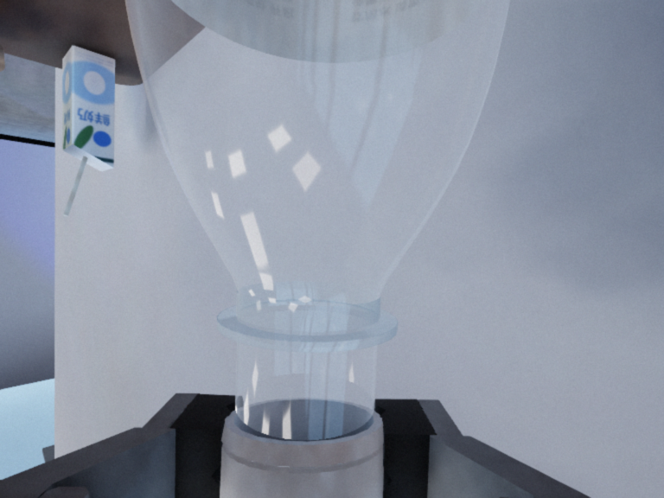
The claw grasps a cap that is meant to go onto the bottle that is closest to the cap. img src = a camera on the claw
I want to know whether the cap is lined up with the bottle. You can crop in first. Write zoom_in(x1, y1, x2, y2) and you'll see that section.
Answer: zoom_in(110, 148, 460, 498)
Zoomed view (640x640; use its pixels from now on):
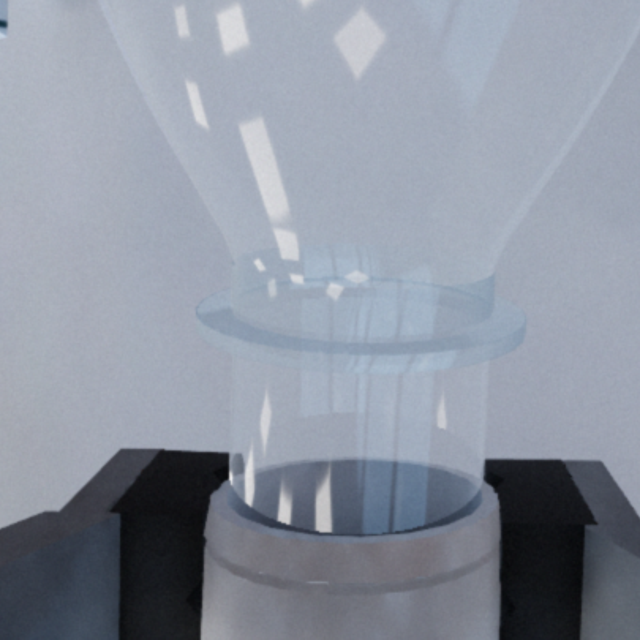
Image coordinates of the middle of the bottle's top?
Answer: (363, 324)
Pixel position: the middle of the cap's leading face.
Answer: (356, 490)
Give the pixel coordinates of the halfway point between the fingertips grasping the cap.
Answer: (362, 504)
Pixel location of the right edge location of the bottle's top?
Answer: (520, 328)
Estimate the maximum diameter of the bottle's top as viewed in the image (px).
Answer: 327
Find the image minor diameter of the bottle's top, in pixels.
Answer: 89
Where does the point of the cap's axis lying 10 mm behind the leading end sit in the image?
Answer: (353, 591)
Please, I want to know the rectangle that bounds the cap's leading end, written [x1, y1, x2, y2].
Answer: [207, 456, 500, 544]
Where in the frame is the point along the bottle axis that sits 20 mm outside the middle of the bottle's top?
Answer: (356, 512)
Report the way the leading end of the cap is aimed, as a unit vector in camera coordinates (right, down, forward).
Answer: [0.02, -0.98, 0.17]
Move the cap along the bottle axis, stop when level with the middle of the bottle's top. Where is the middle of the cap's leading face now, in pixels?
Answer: (362, 317)
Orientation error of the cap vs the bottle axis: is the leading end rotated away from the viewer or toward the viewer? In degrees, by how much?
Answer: 13° away
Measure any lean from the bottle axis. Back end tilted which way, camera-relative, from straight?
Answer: Toward the camera.
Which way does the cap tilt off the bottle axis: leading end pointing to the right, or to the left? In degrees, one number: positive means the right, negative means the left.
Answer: 0
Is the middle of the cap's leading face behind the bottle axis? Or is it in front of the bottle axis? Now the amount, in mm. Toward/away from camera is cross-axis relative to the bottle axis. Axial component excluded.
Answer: 3 mm behind
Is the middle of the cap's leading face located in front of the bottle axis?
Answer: No
